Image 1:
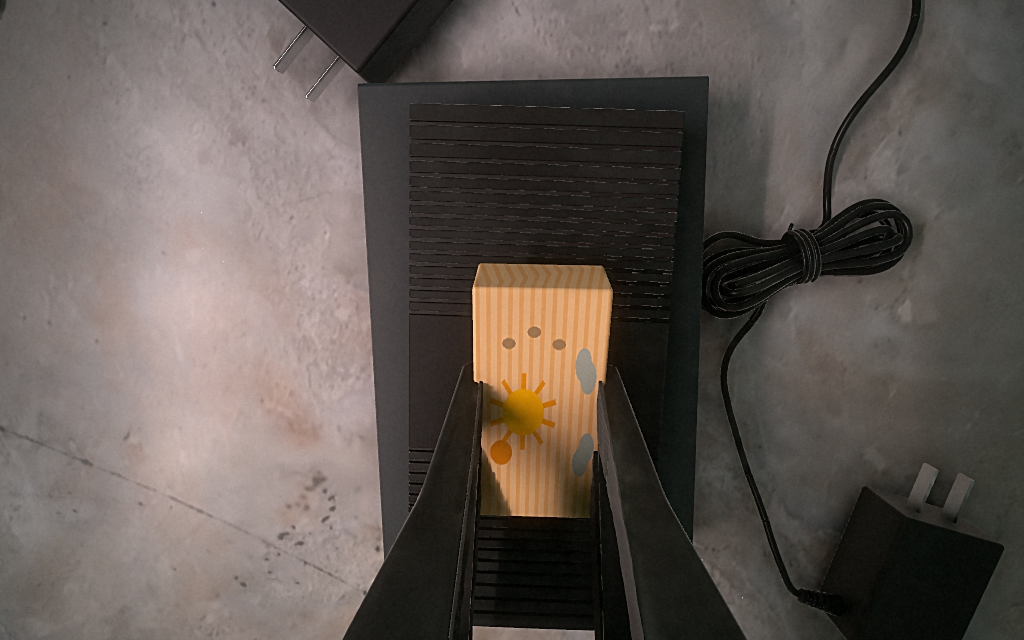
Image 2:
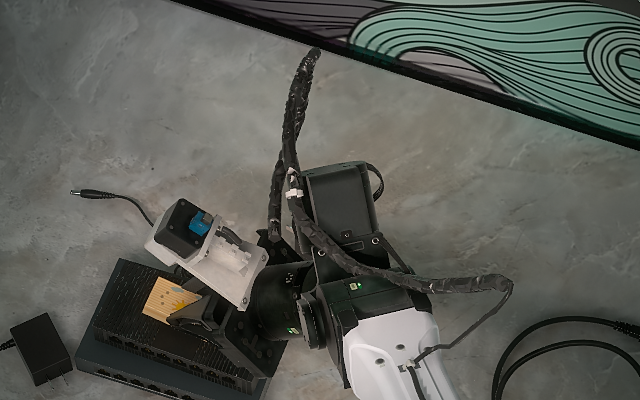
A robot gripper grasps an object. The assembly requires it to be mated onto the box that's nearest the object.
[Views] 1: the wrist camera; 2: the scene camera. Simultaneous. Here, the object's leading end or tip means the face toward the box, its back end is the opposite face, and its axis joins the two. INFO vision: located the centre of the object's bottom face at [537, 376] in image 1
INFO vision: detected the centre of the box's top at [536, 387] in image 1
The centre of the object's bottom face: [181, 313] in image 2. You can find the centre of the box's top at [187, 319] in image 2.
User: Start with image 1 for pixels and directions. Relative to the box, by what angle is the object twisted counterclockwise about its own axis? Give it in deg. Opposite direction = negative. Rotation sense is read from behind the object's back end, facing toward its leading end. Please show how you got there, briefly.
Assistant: Across its leading end, its midline runs from [479, 375] to [595, 378]
Matched to the box, that would run from [479, 374] to [595, 378]
So it's rolled about 1° counterclockwise
Answer: 1
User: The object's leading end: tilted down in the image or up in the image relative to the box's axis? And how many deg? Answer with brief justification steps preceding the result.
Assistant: Leading end at [537, 376]
10 mm back along its center line: [537, 397]
If it were straight, that would be at [538, 388]
The difference has a component of 9.9 px down in the image
At about 4.2 px/mm, that's 9.9 / 4.2 = 2.4 mm
Its back end leans asin(2.4 / 10) = 14° that way, so its leading end points up in the image
Answer: up, 14°
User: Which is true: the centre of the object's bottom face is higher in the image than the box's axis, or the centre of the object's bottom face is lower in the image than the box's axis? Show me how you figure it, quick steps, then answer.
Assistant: Leading end at [537, 376], box at [536, 387]
Gap along the axis ≈ 8.1 mm
Pushed straight on, it lands at [536, 368]
Its miss has a component of 18.2 px up in the image
Scale that way ≈ 3.72 px/mm
Offset = 18.2 / 3.72 = 4.9 mm
Answer: higher
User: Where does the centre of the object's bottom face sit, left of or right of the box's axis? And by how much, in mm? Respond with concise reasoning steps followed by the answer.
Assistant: Leading end at [537, 376], box at [536, 387]
Gap along the axis ≈ 8.1 mm
Pushed straight on, it lands at [536, 368]
Its miss has a component of 0.3 px right
Scale that way ≈ 3.83 px/mm
Offset = 0.3 / 3.83 = 0.1 mm
Answer: right, 0.1 mm
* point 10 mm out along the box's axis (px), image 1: [537, 398]
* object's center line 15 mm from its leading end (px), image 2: [184, 306]
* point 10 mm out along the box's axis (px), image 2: [186, 313]
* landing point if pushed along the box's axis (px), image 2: [181, 317]
